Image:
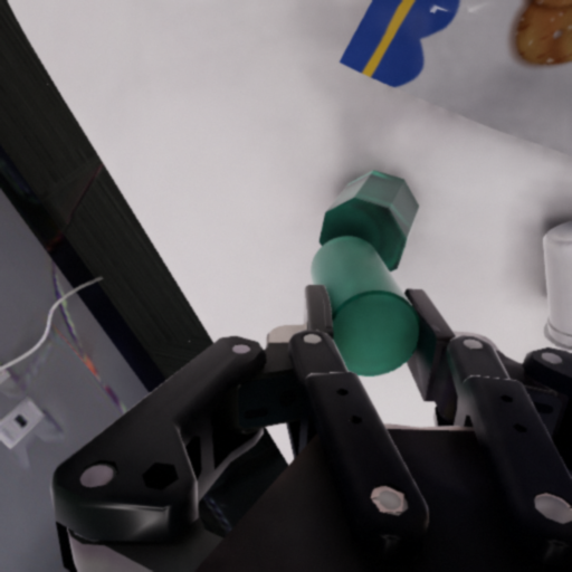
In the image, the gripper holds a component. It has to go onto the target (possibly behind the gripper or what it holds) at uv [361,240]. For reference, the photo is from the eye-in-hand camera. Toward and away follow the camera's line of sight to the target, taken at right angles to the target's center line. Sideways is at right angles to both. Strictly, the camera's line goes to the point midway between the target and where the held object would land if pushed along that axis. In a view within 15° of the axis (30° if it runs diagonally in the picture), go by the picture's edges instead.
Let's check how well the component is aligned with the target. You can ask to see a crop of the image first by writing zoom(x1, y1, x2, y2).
zoom(180, 120, 440, 380)
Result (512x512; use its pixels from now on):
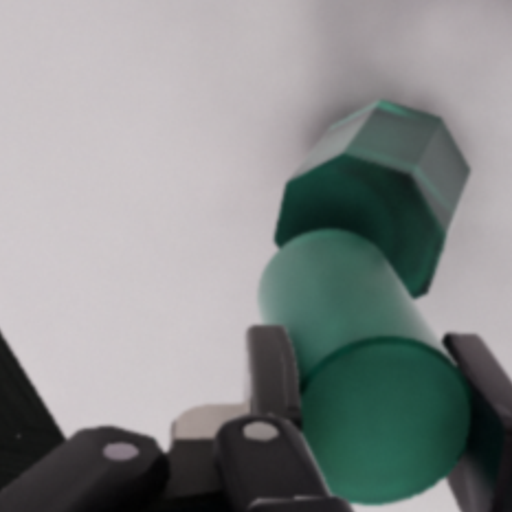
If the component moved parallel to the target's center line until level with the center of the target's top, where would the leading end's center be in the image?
(346, 257)
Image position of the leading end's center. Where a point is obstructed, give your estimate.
(325, 294)
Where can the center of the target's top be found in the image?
(356, 238)
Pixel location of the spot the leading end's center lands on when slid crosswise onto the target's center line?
(335, 274)
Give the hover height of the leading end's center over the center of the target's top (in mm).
18 mm
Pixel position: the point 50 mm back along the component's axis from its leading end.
(367, 387)
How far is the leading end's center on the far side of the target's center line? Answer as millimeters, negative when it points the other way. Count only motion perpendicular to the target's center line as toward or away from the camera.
6
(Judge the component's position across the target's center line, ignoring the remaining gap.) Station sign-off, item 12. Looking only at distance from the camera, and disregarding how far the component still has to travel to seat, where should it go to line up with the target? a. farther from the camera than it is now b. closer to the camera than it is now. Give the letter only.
b
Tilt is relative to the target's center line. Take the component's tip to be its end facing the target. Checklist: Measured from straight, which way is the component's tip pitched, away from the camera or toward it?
The tip is pitched 20.8° away from the camera.
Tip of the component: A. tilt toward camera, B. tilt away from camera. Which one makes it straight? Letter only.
A
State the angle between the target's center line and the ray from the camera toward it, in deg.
28.8°
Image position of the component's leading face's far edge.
(298, 355)
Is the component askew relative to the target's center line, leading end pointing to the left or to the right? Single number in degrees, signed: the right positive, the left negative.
-15.9
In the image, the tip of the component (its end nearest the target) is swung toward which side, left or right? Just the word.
left
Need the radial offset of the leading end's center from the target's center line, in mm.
6 mm
